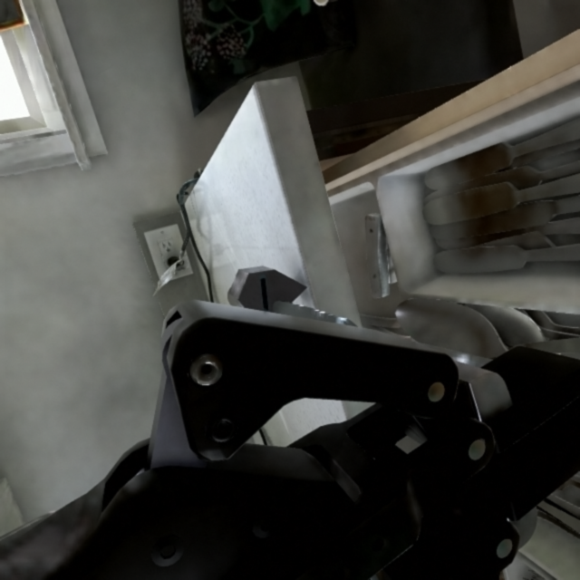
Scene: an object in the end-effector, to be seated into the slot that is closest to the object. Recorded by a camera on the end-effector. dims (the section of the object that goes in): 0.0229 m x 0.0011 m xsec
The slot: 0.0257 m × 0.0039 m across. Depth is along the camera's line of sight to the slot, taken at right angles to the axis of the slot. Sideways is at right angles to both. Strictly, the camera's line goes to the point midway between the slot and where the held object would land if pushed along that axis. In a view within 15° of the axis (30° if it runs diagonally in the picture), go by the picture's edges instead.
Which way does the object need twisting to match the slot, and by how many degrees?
Clockwise, 13.6°

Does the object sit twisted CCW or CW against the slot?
It sits twisted 13.6° CCW.

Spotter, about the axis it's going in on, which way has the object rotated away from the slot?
Counterclockwise

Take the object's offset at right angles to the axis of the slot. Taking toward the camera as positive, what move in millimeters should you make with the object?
7.3 mm

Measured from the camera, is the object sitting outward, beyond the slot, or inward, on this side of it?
Outward

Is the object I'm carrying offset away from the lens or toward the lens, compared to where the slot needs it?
It's offset away from the lens.

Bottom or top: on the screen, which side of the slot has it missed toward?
bottom
